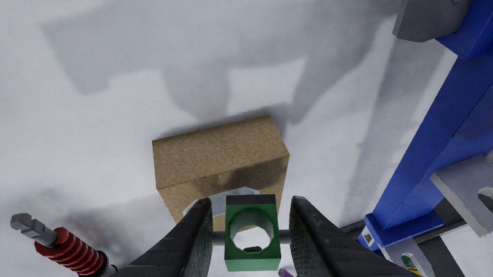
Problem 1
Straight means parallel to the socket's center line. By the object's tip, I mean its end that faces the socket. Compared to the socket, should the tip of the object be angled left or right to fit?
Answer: Left.
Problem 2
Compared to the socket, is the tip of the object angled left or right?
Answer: Right.
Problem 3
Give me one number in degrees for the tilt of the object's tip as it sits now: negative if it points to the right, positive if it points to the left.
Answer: -16°
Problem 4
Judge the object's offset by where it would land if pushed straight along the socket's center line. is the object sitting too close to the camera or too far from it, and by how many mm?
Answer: too close to the camera, 12.0 mm
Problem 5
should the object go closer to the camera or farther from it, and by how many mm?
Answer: farther from the camera, 12.0 mm
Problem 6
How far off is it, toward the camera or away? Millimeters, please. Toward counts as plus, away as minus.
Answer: +12.0 mm
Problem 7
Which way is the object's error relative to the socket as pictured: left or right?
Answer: Right
